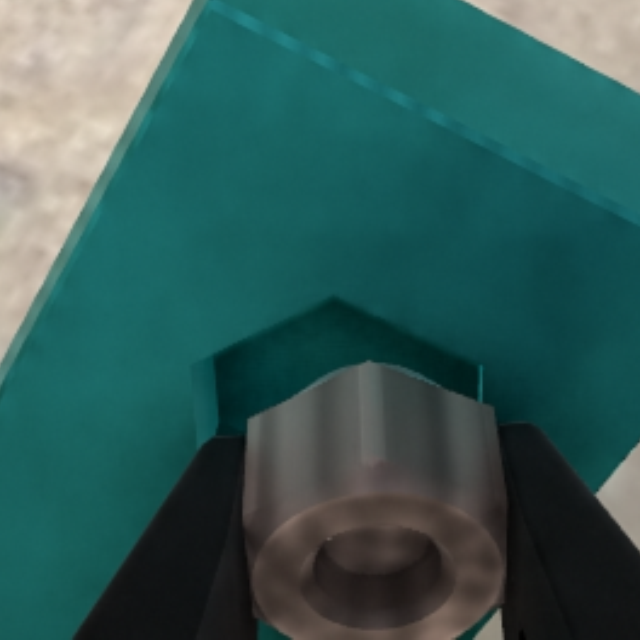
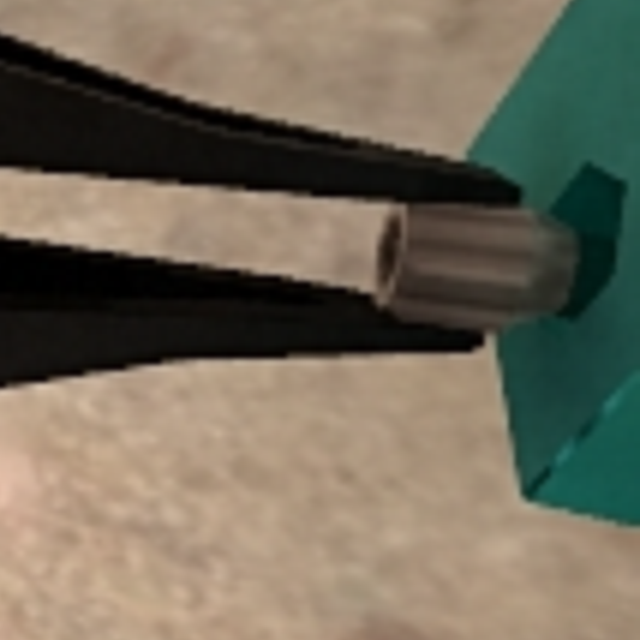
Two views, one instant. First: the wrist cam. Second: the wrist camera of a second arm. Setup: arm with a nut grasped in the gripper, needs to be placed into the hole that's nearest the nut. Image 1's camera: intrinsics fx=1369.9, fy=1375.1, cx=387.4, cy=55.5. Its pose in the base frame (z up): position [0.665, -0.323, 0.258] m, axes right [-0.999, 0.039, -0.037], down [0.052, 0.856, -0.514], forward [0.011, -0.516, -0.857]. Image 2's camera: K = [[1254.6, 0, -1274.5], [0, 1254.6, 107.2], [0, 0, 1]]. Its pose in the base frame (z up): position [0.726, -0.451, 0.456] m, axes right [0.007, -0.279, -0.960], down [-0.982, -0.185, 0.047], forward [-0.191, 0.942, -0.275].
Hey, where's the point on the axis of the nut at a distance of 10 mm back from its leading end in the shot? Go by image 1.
(375, 518)

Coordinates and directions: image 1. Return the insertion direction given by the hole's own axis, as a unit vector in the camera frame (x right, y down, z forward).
[0.05, -0.45, 0.89]

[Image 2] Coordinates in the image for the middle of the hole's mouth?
(572, 250)

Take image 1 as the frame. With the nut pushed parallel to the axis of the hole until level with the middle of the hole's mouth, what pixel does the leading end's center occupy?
(371, 414)

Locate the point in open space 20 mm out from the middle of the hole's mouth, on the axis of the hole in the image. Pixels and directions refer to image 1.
(315, 628)

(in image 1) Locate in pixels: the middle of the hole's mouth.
(337, 432)

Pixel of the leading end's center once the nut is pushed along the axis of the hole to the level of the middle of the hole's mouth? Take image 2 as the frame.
(570, 272)

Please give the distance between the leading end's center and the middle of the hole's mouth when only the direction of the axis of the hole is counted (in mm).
0.8

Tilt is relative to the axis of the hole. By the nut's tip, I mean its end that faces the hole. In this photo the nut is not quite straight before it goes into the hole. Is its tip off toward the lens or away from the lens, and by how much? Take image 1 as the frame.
Toward the lens, 4°

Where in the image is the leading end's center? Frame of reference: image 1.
(371, 421)

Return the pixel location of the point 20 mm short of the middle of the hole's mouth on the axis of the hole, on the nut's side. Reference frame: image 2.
(359, 216)

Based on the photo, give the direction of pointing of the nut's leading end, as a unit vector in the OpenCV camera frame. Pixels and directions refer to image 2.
[0.69, 0.12, -0.71]

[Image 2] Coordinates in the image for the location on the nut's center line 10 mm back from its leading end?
(448, 257)

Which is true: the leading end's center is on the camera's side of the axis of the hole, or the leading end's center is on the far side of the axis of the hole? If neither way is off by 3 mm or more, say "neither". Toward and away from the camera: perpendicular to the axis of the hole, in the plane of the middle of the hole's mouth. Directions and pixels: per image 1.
neither

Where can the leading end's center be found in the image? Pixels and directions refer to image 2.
(561, 270)
